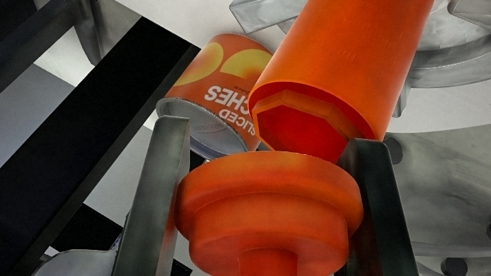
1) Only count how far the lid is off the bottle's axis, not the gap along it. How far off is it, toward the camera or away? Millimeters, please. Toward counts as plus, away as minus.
+11.9 mm
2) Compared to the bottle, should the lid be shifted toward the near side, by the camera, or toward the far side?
Toward the far side, 11.9 mm.
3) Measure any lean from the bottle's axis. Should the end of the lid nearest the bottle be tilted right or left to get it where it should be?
right
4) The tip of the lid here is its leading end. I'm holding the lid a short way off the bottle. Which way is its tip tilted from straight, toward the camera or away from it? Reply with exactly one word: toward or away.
away
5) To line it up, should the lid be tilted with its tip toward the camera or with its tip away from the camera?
Tilt it 11° with its tip toward the camera.
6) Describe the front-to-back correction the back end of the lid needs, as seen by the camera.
Leaning away from the camera
